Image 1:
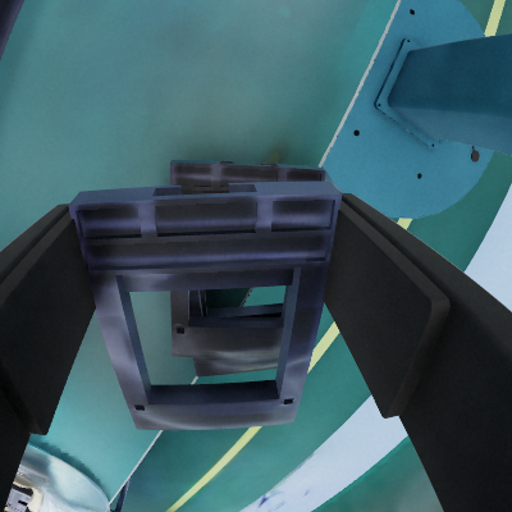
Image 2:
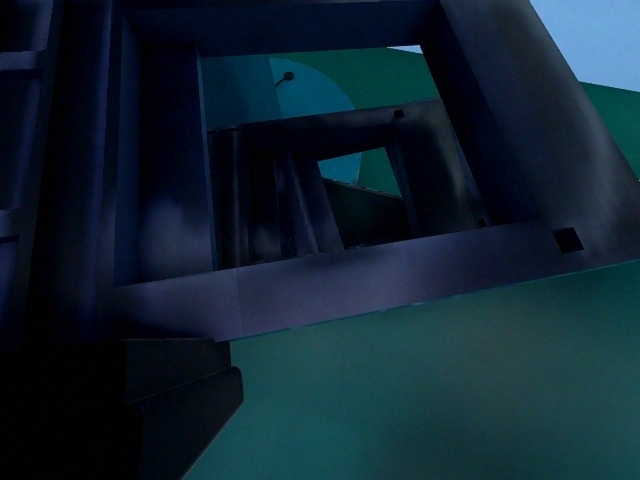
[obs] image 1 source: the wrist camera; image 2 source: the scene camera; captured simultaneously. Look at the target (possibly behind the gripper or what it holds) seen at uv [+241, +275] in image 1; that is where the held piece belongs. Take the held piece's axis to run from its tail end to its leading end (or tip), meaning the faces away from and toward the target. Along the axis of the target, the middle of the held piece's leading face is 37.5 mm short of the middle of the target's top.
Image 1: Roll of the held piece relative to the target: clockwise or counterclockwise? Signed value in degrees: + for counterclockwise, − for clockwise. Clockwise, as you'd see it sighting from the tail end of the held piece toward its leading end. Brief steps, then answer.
Across its leading end, its midline runs from (113, 331) to (307, 323)
Matched to the target, that would run from (112, 326) to (306, 328)
So it's rolled about 4° counterclockwise
Final answer: 4

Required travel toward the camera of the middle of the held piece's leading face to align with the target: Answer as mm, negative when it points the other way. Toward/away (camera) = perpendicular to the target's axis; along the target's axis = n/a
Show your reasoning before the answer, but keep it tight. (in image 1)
Image 1: leading end at (210, 329), target at (241, 275)
Image 2: leading end at (312, 144), target at (326, 187)
Let g be the gap along the axis, d the offset away from image 1's camera, and s the offset to the right in image 1
s ≈ -11.4 mm
In image 1 it looks 12.4 mm out along the axis: 0.47 g + 0.88 d + 0.09 s = 12.4
In image 2 it looks -1.9 mm across the axis (right is positive): 0.97 d - 0.26 s = -1.9
Solving: g = 38.0 mm, d = -5.0 mm
Final answer: -5.0

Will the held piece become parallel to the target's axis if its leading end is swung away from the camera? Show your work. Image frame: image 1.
If it were straight, the held piece would be seen about 37° from end-on
It's seen about 44° from end-on
Its tail end leans 44 - 37 = 7° away from the camera, so its leading end points toward the camera
Final answer: Yes
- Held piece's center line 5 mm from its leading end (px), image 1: (211, 343)
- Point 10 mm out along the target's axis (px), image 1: (244, 288)
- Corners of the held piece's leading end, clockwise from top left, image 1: (80, 190), (328, 180), (289, 404), (139, 411)
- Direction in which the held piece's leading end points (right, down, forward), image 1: [-0.03, -0.47, 0.88]
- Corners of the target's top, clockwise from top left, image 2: (191, 129), (441, 98), (490, 258), (187, 295)
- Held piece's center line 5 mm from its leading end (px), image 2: (315, 121)
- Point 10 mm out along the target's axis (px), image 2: (326, 169)
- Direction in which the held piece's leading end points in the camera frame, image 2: [-0.09, 0.33, 0.94]
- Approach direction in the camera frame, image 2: [0.04, 0.30, 0.95]
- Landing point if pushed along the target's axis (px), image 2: (321, 227)
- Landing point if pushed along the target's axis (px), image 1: (209, 267)

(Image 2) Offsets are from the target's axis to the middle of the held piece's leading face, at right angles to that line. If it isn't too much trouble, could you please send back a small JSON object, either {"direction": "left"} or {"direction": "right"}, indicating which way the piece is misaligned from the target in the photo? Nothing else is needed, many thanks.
{"direction": "left"}

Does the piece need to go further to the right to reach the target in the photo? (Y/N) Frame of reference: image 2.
Y
